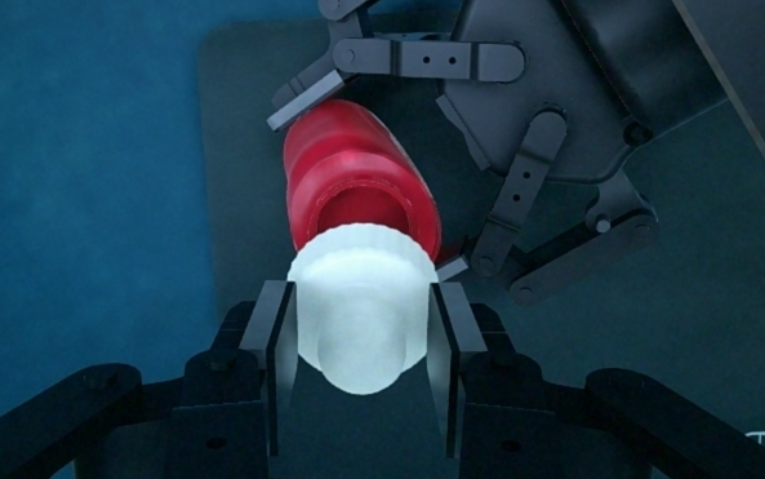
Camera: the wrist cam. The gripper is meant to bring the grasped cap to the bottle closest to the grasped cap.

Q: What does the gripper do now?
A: Tilt the grasped cap's tail end 17° up in the image, pivoting on its leading end. Shift the grasped cap 12 mm up in the image. Then slide it straight on.
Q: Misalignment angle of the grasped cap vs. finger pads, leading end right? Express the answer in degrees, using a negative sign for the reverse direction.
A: 0
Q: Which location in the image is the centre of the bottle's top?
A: (363, 234)
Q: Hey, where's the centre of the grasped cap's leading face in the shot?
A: (362, 290)
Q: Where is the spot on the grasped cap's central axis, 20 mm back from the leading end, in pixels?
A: (361, 337)
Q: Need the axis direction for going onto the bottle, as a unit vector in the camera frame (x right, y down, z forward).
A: [0.01, -0.16, 0.99]
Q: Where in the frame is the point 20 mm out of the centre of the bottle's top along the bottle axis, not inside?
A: (363, 249)
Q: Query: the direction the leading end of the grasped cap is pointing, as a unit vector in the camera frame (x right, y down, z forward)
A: [0.01, -0.44, 0.90]
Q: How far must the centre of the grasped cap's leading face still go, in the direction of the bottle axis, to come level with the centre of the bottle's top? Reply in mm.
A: Can't tell exactly when looking along the axis: about 6 to 26 mm. A side view would help.
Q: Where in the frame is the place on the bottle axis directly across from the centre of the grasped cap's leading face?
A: (363, 243)
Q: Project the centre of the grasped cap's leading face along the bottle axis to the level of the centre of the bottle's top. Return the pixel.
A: (362, 279)
